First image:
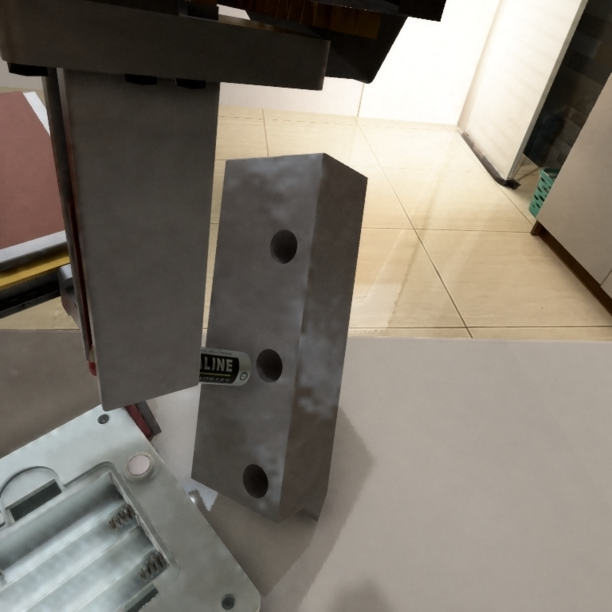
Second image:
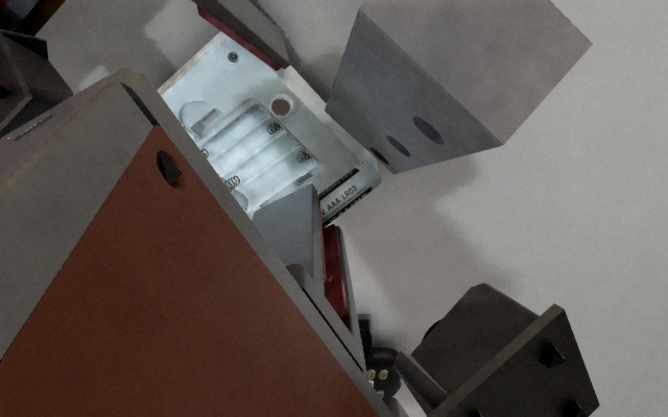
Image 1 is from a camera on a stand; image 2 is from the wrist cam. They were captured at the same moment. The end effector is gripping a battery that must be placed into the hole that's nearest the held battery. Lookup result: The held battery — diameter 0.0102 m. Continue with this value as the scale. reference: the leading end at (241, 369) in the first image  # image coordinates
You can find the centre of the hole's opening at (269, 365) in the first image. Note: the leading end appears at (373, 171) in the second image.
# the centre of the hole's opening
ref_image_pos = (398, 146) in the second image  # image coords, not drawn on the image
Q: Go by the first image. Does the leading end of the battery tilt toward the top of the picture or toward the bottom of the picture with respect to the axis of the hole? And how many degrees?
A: down, 11°
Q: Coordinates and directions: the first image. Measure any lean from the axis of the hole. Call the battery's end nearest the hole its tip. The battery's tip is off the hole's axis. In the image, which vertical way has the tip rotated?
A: Down
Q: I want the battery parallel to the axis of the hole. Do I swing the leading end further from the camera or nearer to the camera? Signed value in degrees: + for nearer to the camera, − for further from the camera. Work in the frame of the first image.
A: -8
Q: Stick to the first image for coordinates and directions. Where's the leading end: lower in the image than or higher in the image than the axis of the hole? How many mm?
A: 0 mm
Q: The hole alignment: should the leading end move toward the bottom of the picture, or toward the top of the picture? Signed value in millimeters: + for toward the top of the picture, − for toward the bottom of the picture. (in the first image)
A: 0
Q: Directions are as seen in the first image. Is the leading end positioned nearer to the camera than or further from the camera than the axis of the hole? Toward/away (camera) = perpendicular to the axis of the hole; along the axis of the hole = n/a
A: further
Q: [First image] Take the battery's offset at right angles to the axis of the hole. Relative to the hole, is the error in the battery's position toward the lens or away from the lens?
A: Away from the lens
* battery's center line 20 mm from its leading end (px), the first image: (183, 363)
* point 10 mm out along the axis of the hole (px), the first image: (248, 368)
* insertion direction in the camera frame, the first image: [0.56, 0.02, 0.83]
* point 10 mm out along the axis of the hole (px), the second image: (379, 167)
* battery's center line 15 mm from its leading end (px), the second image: (339, 197)
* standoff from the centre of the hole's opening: 12 mm
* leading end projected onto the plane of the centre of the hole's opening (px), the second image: (397, 144)
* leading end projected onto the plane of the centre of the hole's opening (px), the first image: (267, 365)
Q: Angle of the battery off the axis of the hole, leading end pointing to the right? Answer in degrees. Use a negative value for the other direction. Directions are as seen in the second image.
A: +10
